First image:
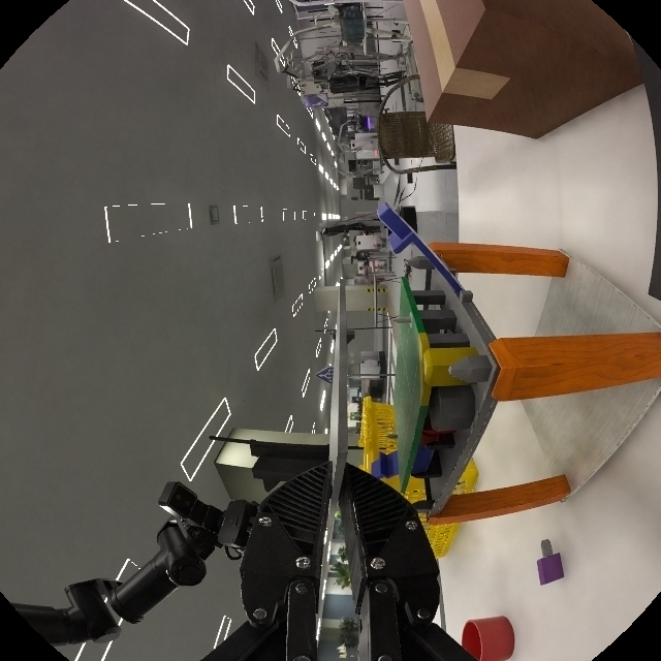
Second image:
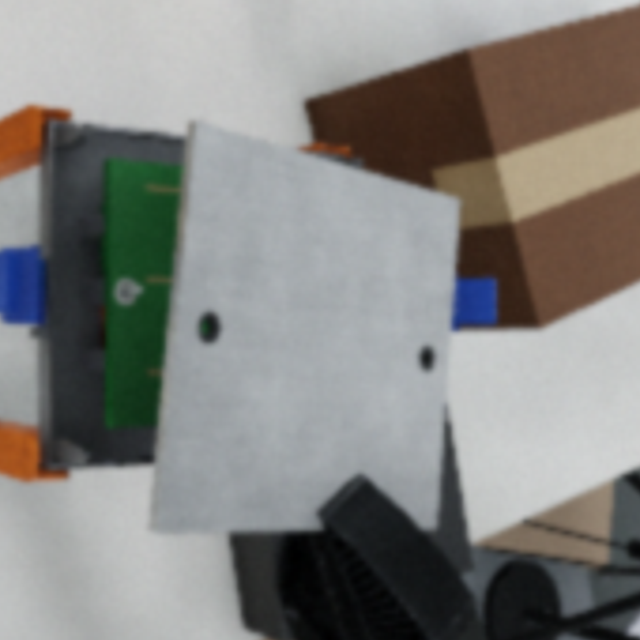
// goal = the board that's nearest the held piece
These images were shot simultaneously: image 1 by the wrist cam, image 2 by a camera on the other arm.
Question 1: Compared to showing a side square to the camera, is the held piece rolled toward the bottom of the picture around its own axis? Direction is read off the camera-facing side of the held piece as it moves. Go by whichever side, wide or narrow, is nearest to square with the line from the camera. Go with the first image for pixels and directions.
No

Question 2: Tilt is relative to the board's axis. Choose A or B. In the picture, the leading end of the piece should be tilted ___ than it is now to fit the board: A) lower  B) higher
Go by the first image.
B

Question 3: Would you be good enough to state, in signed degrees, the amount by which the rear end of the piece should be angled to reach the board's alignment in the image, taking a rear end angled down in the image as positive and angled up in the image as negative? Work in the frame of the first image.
+2°

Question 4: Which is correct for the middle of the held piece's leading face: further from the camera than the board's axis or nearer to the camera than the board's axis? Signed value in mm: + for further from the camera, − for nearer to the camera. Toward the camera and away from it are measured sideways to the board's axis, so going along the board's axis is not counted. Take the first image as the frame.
-7.0

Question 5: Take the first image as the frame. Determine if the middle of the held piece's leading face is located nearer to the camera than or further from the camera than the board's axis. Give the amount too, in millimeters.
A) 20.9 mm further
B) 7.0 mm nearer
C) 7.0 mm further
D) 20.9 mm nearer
B

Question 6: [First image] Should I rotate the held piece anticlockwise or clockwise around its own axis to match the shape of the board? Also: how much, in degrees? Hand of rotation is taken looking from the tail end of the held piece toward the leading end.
Anticlockwise, 5°

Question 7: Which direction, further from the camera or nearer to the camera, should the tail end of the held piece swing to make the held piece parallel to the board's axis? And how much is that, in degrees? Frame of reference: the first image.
Further, 7°

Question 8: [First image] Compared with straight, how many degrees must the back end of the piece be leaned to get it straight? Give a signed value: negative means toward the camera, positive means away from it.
+7°

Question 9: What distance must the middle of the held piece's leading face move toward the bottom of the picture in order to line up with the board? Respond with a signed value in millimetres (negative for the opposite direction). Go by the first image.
-19.3

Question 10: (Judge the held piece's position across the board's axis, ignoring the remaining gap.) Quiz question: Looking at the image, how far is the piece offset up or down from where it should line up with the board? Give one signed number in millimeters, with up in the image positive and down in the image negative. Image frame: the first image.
-19.3 mm
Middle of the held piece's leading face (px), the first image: (338, 417)
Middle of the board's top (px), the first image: (403, 389)
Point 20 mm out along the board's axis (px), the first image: (375, 390)
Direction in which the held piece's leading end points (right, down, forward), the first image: [1.00, 0.05, 0.00]
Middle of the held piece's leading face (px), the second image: (319, 343)
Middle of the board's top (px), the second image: (247, 295)
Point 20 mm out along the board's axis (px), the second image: (282, 293)
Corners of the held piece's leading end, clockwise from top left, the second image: (187, 122), (451, 199), (427, 526), (147, 530)
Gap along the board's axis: 45.6 mm
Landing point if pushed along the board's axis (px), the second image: (232, 343)
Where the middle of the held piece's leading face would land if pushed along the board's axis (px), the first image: (405, 417)

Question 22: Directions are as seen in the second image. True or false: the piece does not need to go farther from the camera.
False
